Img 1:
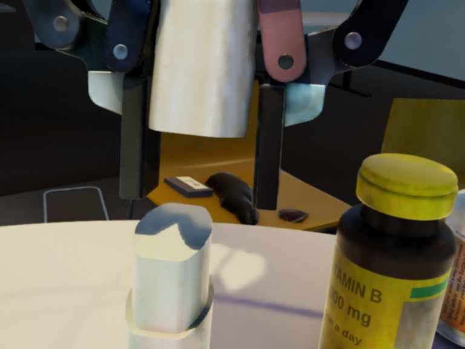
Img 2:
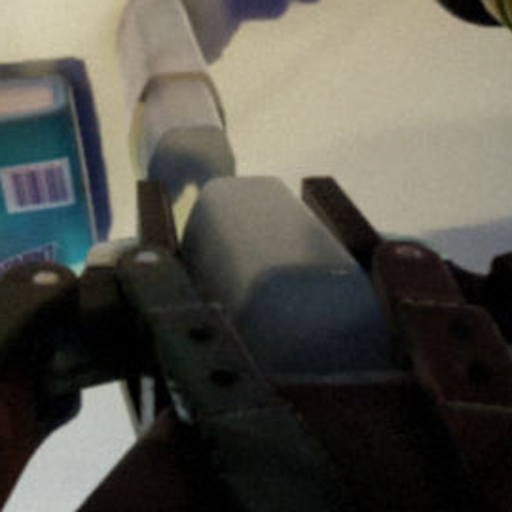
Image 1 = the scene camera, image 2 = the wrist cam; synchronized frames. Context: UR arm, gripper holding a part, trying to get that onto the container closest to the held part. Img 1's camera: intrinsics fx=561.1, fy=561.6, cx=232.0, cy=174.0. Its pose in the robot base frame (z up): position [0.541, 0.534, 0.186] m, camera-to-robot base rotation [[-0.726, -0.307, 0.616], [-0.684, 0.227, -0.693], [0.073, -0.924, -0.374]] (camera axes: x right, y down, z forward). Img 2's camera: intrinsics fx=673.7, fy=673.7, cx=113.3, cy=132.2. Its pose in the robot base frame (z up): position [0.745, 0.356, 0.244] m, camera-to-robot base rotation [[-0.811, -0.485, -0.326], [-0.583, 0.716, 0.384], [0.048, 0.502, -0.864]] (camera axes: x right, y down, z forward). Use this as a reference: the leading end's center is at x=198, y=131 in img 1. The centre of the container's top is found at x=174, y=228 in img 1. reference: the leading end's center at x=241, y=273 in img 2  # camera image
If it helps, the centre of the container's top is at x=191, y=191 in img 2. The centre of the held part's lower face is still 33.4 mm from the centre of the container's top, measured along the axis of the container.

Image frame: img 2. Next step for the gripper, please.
Swing the part's rear end 4.7° to the left and 14.9° further from the camera, pivoting on its leading end. Move the part 6.3 mm to the left. Then guide it straight on.
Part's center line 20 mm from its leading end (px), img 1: x=205, y=65
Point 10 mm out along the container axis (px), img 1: x=175, y=200
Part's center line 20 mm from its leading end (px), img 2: x=265, y=320
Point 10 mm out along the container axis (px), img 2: x=196, y=214
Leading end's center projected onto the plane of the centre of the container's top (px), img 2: x=214, y=187
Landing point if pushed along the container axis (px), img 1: x=193, y=228
